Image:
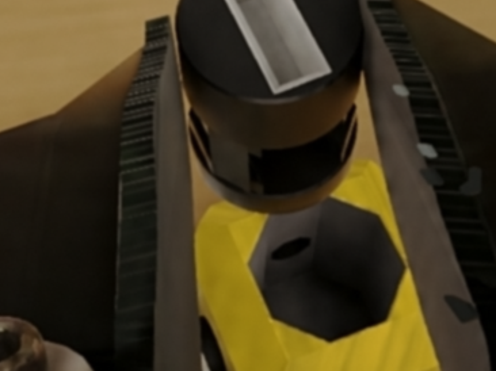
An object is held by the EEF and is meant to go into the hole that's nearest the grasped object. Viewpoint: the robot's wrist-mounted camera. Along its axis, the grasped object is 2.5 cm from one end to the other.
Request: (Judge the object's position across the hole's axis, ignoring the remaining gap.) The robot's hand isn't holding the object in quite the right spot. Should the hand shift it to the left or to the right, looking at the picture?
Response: It should shift it to the right.
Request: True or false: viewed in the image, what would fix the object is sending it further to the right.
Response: True
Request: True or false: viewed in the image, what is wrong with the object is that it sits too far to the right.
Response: False
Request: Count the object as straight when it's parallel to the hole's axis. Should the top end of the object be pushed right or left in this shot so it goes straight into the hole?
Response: Right.
